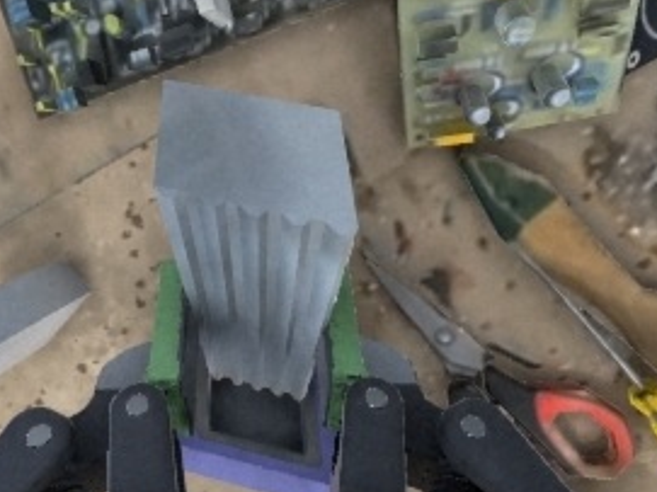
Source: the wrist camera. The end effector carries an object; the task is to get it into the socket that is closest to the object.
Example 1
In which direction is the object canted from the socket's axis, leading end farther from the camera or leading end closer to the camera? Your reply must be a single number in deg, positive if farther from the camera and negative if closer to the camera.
14
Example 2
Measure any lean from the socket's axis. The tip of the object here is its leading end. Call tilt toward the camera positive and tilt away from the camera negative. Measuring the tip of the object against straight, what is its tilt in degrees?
-14°
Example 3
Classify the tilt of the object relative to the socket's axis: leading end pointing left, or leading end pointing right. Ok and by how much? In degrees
1° right
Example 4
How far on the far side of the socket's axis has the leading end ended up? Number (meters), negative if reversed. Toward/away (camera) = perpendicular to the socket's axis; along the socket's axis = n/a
0.0159
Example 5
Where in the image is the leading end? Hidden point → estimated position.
(255, 351)
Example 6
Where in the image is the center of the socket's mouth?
(254, 401)
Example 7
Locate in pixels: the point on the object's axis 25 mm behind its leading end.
(254, 326)
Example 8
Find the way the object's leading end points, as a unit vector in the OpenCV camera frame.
[0.00, 0.51, 0.86]
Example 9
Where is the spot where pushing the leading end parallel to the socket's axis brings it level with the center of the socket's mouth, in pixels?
(254, 362)
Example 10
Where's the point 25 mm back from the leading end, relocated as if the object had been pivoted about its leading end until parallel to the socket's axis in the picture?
(255, 309)
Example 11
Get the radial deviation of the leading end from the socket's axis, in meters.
0.0159
